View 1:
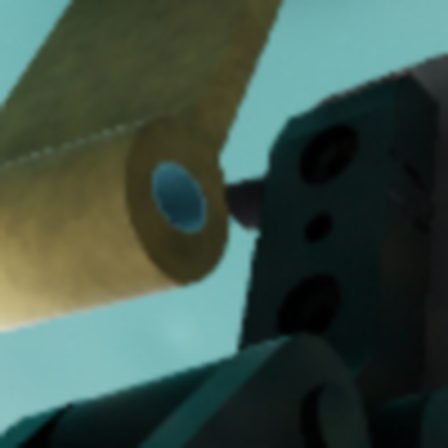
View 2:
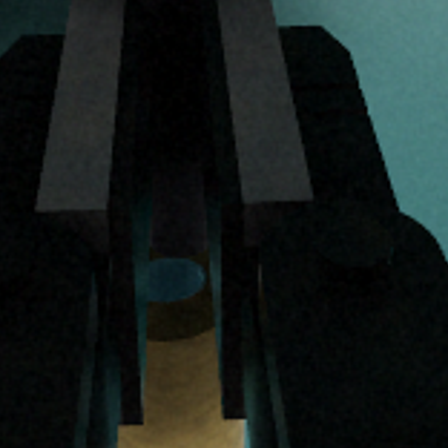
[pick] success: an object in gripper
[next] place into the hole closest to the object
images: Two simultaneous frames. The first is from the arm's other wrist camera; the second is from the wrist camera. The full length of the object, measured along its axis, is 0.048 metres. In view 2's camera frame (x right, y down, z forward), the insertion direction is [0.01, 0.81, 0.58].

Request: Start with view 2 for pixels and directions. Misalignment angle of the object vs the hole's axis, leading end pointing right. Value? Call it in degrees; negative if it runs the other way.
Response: 0
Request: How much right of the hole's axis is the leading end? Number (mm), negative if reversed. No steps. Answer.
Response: +1.6
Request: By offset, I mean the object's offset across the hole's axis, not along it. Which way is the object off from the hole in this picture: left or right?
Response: right
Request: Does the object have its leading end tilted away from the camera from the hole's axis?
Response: Yes
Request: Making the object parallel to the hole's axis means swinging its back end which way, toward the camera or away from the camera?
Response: Away
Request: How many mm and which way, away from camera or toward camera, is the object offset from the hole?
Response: 2.2 mm toward the camera.
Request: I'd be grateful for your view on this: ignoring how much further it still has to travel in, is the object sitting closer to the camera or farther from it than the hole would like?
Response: closer
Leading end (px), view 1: [243, 207]
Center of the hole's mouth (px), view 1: [179, 197]
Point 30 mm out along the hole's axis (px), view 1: [404, 135]
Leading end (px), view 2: [179, 242]
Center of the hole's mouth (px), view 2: [167, 279]
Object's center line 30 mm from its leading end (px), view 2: [172, 36]
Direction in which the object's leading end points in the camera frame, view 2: [0.00, 0.78, 0.62]
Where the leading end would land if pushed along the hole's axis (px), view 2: [181, 292]
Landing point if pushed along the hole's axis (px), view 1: [184, 222]
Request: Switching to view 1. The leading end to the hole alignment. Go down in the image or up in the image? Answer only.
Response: Up
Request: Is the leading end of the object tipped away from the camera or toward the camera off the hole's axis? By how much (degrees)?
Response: Away, 2°
